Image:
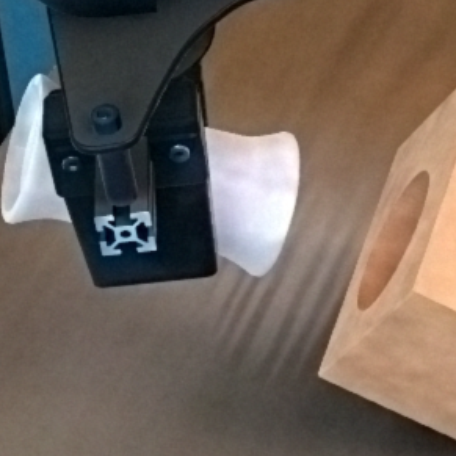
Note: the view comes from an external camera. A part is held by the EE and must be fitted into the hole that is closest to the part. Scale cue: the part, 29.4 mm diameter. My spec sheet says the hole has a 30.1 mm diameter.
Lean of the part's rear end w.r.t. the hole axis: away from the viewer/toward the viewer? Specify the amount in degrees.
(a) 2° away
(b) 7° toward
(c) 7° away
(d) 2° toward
b

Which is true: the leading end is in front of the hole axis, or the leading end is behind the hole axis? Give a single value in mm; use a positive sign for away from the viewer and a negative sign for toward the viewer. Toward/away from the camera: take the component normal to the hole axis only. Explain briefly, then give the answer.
Leading end at x=275, y=205, hole at x=392, y=240
Gap along the axis ≈ 20.8 mm
Pushed straight in, it lands at x=367, y=248
Its miss has a component of 19.7 px away from the viewer
Scale that way ≈ 1.0 px/mm
Offset = 19.7 / 1.0 = 19.7 mm
Final answer: 19.7

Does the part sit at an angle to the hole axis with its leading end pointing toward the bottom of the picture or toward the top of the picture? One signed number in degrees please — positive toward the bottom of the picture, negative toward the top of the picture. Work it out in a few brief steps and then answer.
Leading end at x=275, y=205
50 mm back along its center line: x=31, y=150
If it were straight, that would be at x=46, y=97
The difference has a component of 53.7 px toward the bottom of the picture
At about 5.14 px/mm, that's 53.7 / 5.14 = 10.4 mm
Its rear end leans asin(10.4 / 50) = 12° that way, so its leading end points toward the top of the picture
Final answer: -12
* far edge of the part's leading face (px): x=256, y=198
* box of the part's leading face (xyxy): [250, 133, 300, 276]
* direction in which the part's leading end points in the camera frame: [0.93, 0.20, 0.32]
